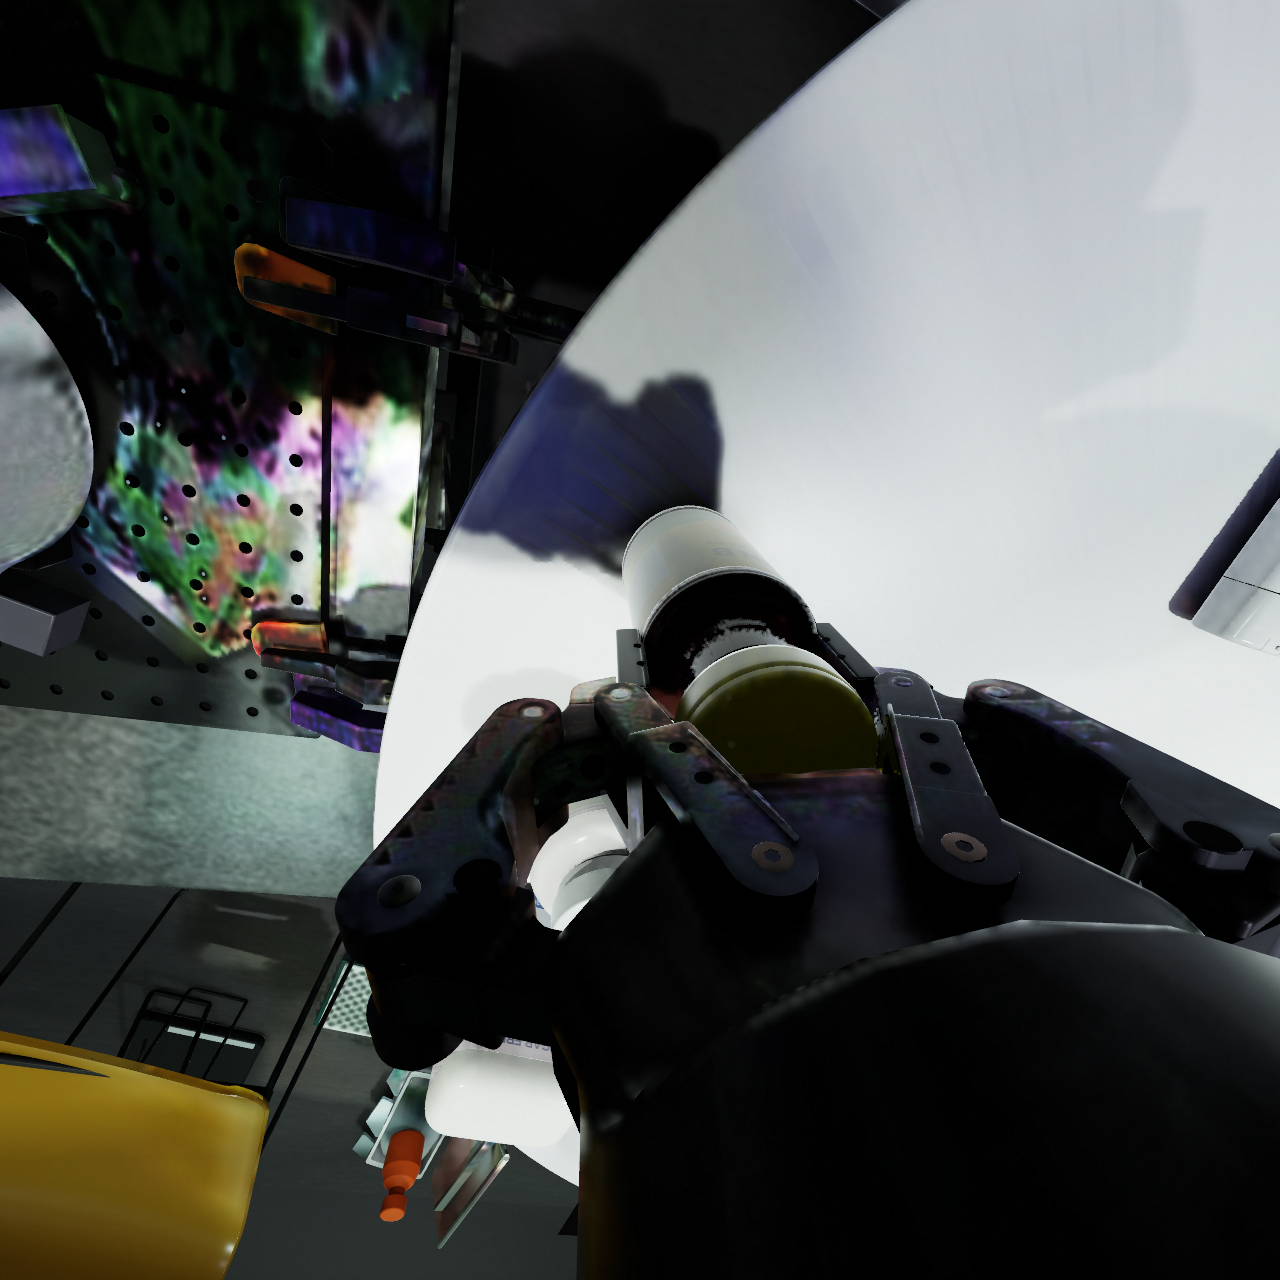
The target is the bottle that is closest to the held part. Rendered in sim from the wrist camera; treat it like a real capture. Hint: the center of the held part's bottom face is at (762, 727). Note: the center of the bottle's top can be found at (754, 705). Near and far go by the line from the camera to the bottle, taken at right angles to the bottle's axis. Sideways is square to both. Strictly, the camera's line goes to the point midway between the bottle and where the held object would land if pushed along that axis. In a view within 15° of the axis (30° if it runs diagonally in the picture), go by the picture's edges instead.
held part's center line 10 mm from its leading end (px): (774, 753)
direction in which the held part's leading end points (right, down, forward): [-0.06, -0.39, 0.92]
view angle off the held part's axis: 35°
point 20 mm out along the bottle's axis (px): (780, 757)
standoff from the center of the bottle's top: 11 mm
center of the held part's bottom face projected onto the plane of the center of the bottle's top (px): (749, 701)
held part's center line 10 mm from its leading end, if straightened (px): (776, 755)
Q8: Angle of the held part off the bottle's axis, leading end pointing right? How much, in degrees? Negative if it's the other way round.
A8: 1
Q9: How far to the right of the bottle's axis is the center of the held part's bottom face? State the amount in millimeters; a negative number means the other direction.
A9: -1
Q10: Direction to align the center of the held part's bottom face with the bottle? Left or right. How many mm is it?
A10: 1 mm right
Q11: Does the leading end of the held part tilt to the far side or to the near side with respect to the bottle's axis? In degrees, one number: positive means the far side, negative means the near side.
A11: 3
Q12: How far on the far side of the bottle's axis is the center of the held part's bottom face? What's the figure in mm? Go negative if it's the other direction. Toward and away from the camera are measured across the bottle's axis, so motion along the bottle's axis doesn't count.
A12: -2
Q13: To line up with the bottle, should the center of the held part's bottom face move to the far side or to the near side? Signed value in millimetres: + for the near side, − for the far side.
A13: -2
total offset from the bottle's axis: 2 mm
